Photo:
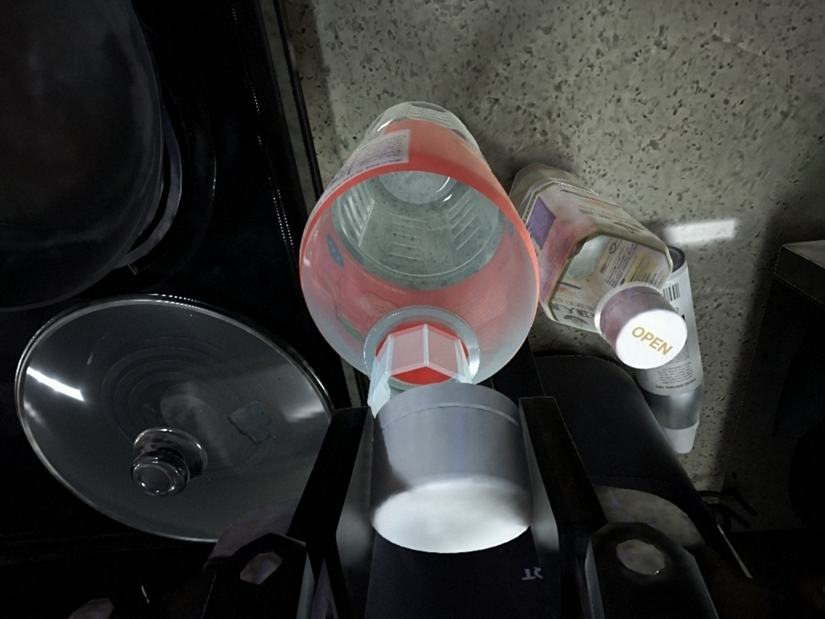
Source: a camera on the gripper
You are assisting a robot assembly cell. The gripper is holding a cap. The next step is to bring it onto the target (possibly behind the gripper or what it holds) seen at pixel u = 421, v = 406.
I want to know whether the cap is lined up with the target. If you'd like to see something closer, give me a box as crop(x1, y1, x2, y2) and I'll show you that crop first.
crop(240, 270, 540, 570)
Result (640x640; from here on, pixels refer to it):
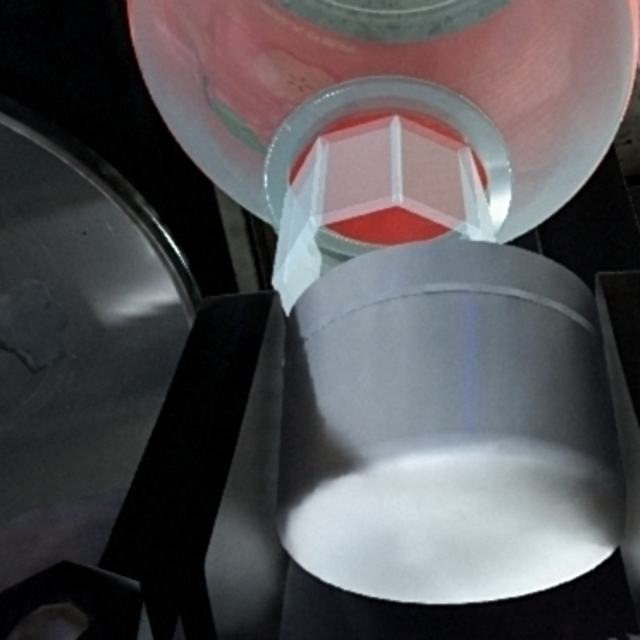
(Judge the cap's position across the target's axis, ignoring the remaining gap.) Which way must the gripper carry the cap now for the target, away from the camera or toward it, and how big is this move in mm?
Away from the camera, 4.1 mm.
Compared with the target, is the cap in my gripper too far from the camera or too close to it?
It's too close to the camera.
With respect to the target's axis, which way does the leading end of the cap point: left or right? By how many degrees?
1° left
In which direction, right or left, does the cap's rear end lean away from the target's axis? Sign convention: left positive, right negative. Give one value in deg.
-1
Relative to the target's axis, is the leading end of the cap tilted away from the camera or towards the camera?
Towards
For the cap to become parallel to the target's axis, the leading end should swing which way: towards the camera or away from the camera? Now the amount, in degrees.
15° away
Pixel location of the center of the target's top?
(388, 291)
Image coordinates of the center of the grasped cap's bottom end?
(442, 334)
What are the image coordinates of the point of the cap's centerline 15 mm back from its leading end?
(453, 479)
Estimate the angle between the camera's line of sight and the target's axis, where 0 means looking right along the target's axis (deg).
39
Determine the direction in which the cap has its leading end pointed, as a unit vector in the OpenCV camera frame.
[-0.01, -0.68, 0.74]
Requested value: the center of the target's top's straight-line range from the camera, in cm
11.8 cm
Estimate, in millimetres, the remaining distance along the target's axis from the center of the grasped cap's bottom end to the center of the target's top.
12.1 mm
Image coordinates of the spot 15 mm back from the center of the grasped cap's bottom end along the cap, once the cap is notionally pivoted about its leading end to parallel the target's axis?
(450, 452)
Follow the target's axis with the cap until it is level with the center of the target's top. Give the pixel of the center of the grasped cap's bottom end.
(436, 259)
